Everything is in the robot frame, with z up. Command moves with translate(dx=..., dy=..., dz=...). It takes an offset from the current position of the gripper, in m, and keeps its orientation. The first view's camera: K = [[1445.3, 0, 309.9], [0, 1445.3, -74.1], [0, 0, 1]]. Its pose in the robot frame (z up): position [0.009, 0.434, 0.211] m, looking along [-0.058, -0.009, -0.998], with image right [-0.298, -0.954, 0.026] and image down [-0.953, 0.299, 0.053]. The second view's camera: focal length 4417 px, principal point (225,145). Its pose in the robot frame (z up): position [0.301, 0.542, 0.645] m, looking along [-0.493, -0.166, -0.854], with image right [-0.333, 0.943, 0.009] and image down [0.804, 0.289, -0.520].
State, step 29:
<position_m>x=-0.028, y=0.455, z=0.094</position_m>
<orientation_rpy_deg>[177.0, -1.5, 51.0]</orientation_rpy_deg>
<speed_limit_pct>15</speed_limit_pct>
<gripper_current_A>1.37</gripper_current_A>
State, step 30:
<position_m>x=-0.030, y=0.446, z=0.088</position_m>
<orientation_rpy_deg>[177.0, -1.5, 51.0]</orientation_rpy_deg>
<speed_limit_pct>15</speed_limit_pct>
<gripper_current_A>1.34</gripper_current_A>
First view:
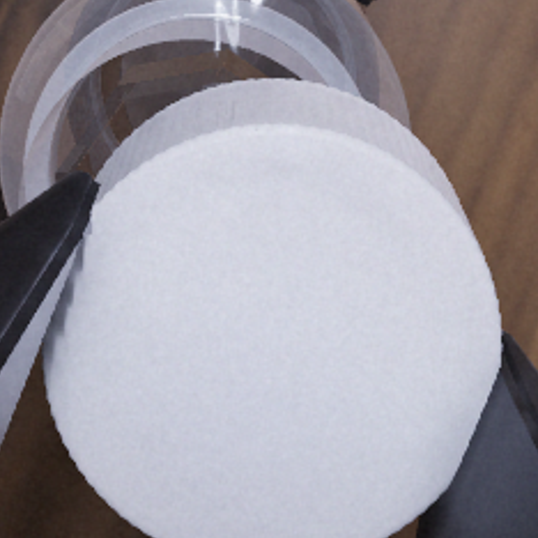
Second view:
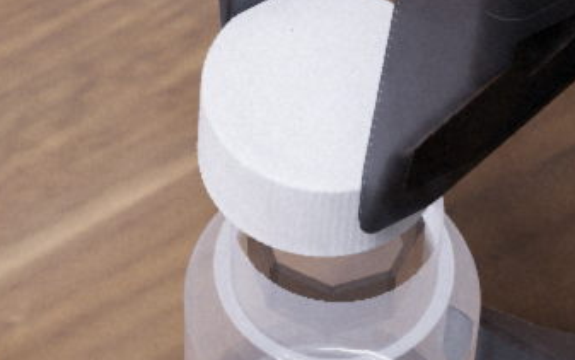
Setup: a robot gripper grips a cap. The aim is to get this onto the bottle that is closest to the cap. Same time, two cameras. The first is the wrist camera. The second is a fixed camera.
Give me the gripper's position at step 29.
x=-0.028, y=0.455, z=0.094
